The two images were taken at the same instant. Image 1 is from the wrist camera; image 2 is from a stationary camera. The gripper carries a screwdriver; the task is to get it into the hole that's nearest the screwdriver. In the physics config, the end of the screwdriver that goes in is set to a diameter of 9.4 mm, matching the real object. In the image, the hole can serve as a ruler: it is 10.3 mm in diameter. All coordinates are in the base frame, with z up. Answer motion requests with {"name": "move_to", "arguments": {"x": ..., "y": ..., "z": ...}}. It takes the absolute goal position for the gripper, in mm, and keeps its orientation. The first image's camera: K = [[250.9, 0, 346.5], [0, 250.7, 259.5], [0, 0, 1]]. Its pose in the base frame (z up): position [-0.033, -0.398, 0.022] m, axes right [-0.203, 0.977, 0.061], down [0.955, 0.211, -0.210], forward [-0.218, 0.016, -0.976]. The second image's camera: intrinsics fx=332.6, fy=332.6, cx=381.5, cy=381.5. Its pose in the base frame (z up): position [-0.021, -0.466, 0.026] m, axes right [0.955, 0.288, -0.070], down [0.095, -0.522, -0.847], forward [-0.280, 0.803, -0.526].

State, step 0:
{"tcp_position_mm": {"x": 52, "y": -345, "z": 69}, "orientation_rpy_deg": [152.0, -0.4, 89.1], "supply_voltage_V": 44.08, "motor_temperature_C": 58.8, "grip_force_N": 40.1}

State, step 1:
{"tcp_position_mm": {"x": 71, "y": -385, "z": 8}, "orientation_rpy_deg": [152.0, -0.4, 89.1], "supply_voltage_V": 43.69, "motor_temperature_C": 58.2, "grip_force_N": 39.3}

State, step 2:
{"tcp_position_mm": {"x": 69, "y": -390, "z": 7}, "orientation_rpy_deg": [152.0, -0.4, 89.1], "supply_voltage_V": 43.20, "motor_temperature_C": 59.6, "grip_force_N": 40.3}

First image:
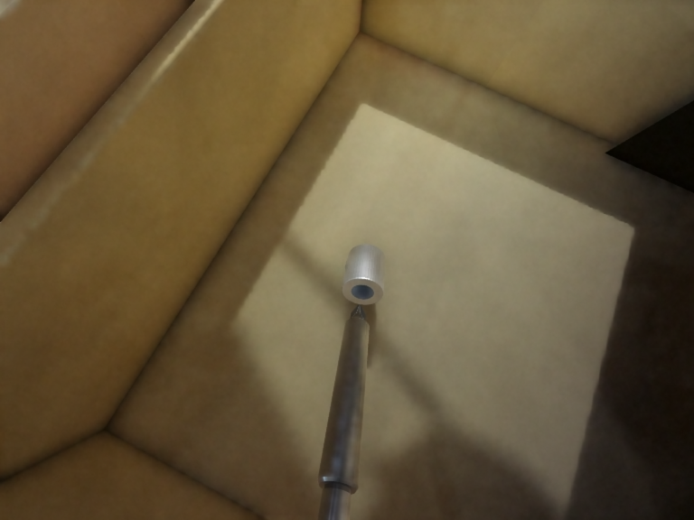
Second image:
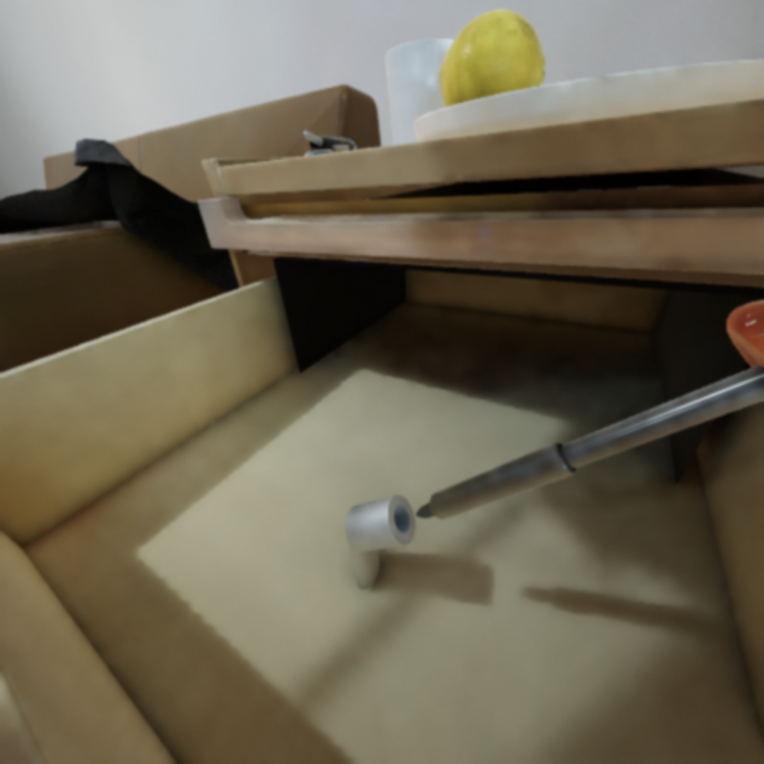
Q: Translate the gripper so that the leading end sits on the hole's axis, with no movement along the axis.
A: {"name": "move_to", "arguments": {"x": 70, "y": -389, "z": 6}}

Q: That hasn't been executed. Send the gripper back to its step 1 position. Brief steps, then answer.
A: Now at {"x": 69, "y": -390, "z": 7}
Move by {"x": 2, "y": 5, "z": 1}
x: 69 + 2 = 71
y: -390 + 5 = -385
z: 7 + 1 = 8
Answer: {"name": "move_to", "arguments": {"x": 71, "y": -385, "z": 8}}

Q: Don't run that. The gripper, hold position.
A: {"name": "move_to", "arguments": {"x": 69, "y": -390, "z": 7}}
